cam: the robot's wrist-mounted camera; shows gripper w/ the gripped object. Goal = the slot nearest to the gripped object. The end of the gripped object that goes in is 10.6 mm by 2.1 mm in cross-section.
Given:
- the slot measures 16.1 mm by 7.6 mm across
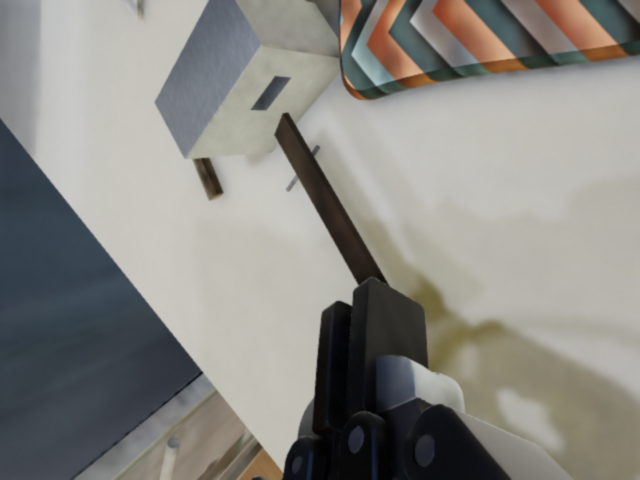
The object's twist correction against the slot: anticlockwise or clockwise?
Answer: The twist correction is clockwise.

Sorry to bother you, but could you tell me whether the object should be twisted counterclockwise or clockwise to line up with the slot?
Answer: Clockwise

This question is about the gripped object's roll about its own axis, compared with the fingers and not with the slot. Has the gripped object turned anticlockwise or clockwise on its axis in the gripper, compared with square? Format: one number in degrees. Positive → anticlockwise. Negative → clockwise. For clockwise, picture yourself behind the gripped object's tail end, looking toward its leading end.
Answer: 18

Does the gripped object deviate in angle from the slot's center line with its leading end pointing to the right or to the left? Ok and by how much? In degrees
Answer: Right, 1 degree
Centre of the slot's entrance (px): [270, 94]
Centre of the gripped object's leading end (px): [280, 123]
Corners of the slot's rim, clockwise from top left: [275, 76], [291, 77], [266, 110], [250, 110]
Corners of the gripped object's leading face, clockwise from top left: [282, 113], [288, 112], [278, 132], [273, 133]
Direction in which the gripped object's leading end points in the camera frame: [-0.48, -0.85, 0.23]
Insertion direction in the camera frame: [-0.49, -0.85, 0.21]
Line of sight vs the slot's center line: 60 degrees
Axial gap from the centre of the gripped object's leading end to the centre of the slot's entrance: 10.6 mm
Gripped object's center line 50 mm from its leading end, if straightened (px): [357, 251]
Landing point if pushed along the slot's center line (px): [265, 98]
